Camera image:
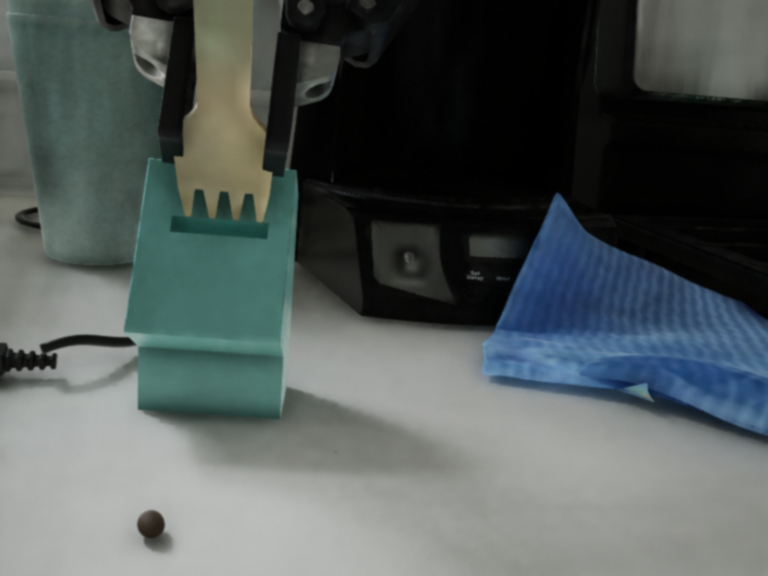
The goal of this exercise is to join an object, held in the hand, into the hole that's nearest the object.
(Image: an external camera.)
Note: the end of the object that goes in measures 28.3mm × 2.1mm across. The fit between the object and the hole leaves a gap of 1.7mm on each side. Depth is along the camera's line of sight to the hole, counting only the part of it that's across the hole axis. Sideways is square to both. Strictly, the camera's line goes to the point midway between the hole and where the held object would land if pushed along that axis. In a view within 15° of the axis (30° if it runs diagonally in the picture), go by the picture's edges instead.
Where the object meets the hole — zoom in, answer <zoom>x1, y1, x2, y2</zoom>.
<zoom>70, 0, 370, 300</zoom>
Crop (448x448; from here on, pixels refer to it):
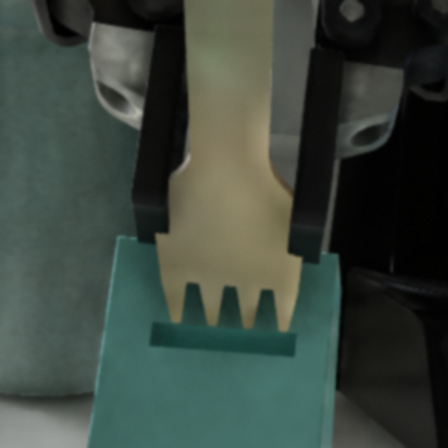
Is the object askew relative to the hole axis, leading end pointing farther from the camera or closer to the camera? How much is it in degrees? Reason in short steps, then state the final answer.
Leading end at [230, 323]
50 mm back along its center line: [230, 157]
If it were straight, that would be at [198, 225]
The difference has a component of 62.7 px farther from the camera
At about 5.07 px/mm, that's 62.7 / 5.07 = 12.4 mm
Its tail end leans asin(12.4 / 50) = 14° that way, so its leading end points closer to the camera
Final answer: 14 degrees closer
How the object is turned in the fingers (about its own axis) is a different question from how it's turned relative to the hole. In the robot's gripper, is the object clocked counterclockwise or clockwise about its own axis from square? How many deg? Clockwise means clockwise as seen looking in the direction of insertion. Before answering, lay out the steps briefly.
Across its leading end, its midline runs from [171, 318] to [288, 328]
Square in the fingers, that would run from [171, 317] to [288, 329]
So it's rolled about 1° counterclockwise
Final answer: 1 degree counterclockwise
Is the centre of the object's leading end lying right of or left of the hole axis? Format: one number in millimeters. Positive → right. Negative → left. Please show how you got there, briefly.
Leading end at [230, 323], hole at [223, 339]
Gap along the axis ≈ 5.0 mm
Pushed straight in, it lands at [233, 331]
Its miss has a component of 11.9 px right
Scale that way ≈ 4.6 px/mm
Offset = 11.9 / 4.6 = 2.6 mm
Final answer: +2.6
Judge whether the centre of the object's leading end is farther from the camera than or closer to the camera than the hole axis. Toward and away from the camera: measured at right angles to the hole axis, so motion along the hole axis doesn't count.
farther
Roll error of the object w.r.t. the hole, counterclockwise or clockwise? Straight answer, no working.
counterclockwise
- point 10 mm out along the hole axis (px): [217, 323]
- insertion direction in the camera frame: [-0.07, 0.27, 0.96]
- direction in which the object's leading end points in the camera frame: [-0.16, 0.54, 0.83]
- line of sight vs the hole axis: 21 degrees
